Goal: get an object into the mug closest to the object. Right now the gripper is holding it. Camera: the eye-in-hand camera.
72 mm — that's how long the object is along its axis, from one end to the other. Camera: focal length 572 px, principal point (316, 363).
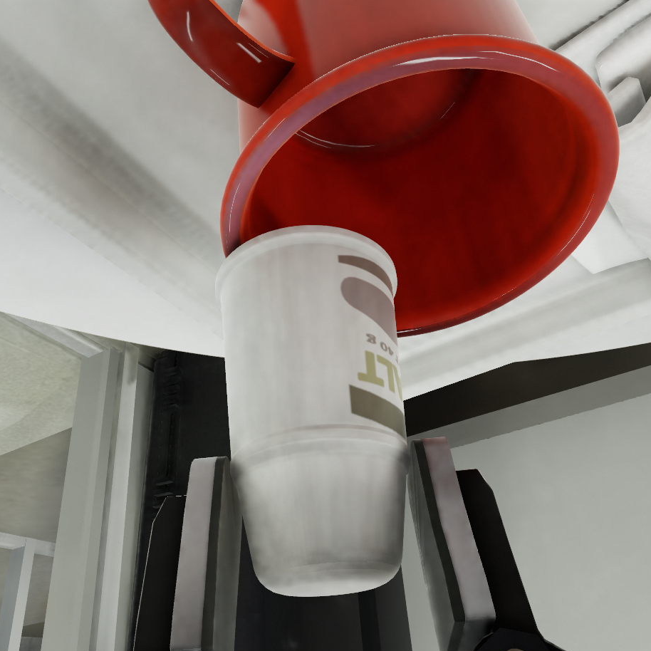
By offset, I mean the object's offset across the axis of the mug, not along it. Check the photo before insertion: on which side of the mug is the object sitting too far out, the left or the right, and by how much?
The left, 29 mm

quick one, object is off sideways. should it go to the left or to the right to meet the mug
to the right

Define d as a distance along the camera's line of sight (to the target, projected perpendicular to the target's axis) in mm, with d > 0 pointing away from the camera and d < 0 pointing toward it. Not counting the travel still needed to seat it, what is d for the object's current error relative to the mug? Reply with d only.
8

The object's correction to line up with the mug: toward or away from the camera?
Toward

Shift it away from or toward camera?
Toward
